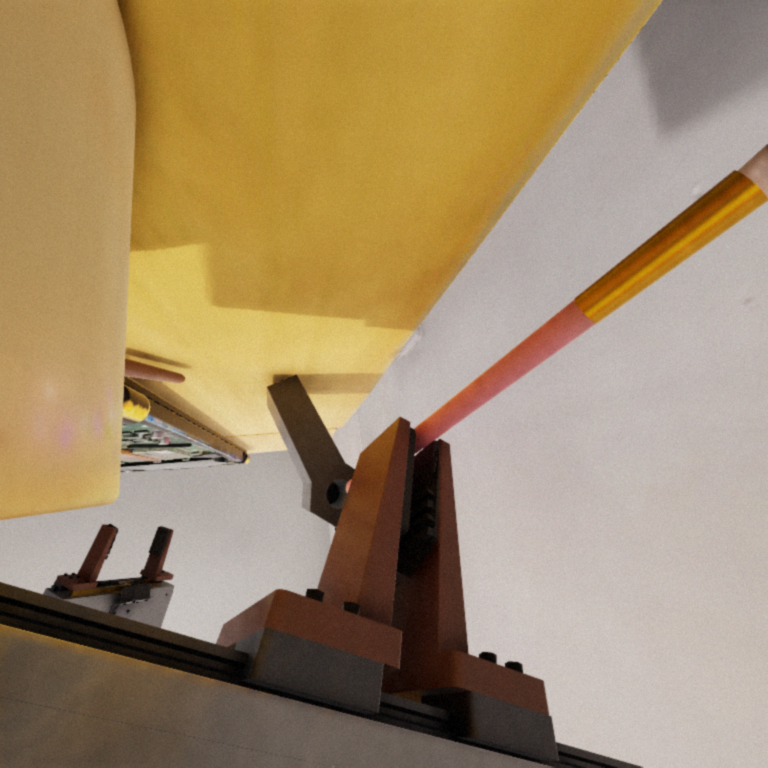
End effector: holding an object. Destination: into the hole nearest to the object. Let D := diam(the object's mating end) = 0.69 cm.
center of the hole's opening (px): (339, 493)
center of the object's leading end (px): (350, 490)
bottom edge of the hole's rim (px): (339, 508)
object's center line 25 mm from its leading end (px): (381, 466)
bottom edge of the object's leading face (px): (351, 497)
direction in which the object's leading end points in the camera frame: [-0.54, 0.55, 0.64]
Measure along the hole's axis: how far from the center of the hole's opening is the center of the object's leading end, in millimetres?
Unclear from nearly end-on: about 0 to 6 mm. A side view would help.
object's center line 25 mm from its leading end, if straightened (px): (365, 490)
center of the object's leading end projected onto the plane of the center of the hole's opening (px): (349, 490)
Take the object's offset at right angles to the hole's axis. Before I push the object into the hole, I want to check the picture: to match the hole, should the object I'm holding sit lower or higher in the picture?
lower
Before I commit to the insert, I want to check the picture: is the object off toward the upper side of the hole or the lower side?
It's off toward the upper side in the picture.
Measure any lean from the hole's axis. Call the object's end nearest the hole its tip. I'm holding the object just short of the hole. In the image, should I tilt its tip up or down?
Up
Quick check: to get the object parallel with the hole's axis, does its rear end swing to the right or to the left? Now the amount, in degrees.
16.4° left
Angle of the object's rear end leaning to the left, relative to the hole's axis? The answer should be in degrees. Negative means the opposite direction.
-16.4
